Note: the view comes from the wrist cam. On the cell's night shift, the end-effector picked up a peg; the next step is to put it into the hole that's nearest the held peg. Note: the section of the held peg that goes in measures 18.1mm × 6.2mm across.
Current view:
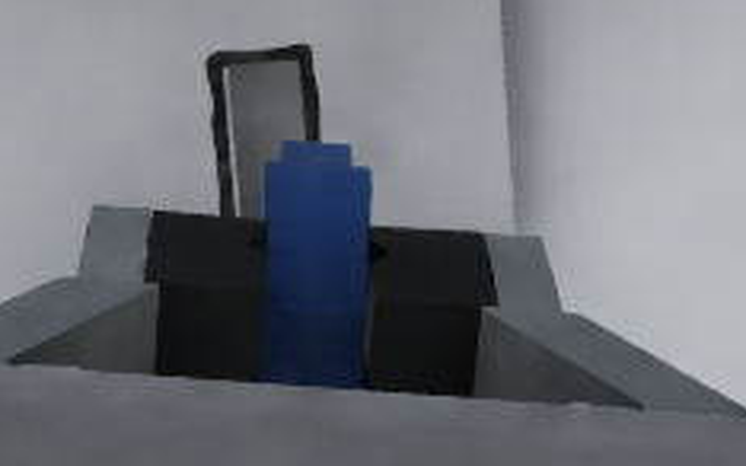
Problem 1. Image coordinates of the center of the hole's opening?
[268, 158]

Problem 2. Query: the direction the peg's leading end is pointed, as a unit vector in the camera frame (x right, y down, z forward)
[0.01, -0.22, 0.98]

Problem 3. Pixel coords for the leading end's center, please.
[309, 236]

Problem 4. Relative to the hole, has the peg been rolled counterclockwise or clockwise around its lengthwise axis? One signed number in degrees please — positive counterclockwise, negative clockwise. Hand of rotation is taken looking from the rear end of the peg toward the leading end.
-8

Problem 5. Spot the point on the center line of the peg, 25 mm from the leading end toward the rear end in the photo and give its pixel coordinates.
[309, 364]

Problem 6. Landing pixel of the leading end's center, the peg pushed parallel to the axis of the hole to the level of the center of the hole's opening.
[308, 180]

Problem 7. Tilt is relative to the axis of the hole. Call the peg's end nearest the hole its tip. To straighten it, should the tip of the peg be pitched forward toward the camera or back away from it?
The tip should be pitched back away from the camera.

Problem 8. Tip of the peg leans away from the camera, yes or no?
No

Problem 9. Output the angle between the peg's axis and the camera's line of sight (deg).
23°

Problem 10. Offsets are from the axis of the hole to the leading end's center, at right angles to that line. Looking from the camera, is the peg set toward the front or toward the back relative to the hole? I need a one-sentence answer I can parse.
It is set toward the back.
